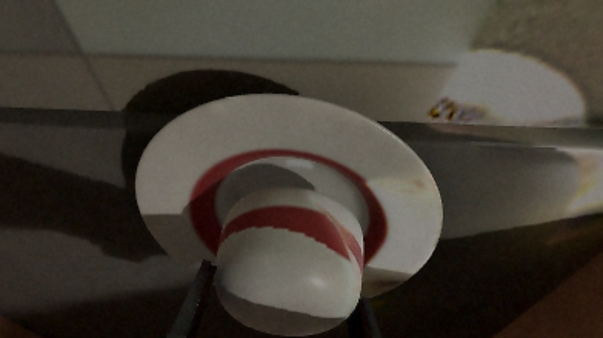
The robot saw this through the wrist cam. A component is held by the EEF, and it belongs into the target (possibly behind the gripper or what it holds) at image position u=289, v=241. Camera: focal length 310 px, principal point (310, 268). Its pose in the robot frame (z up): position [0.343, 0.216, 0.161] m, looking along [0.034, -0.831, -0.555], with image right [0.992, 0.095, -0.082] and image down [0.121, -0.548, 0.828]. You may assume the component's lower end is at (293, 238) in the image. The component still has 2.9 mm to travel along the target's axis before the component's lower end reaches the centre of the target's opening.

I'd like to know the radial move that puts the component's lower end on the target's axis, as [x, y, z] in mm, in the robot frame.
[-2.9, -7.2, 0.0]

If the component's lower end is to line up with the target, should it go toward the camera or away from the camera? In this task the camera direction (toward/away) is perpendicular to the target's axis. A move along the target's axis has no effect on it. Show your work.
Leading end at (293, 238), target at (289, 241)
Gap along the axis ≈ 2.9 mm
Pushed straight in, it lands at (294, 234)
Its miss has a component of 7.9 px toward the camera
Scale that way ≈ 1.08 px/mm
Offset = 7.9 / 1.08 = 7.3 mm
Answer: Away

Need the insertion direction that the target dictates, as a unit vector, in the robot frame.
[0.00, 0.00, -1.00]

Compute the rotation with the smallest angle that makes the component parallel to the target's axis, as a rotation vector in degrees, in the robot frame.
[0, -1, 0]

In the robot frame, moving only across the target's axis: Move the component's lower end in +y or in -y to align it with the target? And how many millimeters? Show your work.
Move right ≈ -2.5 mm, along [1.00, -0.05, 0.00]
Move away from the camera ≈ 7.3 mm, along [-0.05, -1.00, 0.00]
y: -2.5 × -0.05 + 7.3 × -1.0 = -7.2 mm
Answer: -y, 7.2 mm

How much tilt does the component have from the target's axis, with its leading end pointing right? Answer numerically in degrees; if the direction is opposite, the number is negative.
-1

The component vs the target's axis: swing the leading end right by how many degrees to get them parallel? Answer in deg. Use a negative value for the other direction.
+1

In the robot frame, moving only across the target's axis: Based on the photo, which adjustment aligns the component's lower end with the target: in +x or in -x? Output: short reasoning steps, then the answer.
Move right ≈ -2.5 mm, along [1.00, -0.05, 0.00]
Move away from the camera ≈ 7.3 mm, along [-0.05, -1.00, 0.00]
x: -2.5 × 1.0 + 7.3 × -0.05 = -2.9 mm
Answer: -x

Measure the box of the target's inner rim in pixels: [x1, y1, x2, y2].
[148, 113, 429, 303]

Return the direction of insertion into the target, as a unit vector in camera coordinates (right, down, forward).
[0.08, -0.83, 0.55]

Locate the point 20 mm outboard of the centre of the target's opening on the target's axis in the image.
(284, 269)

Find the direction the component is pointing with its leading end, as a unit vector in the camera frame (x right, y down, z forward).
[0.06, -0.83, 0.56]
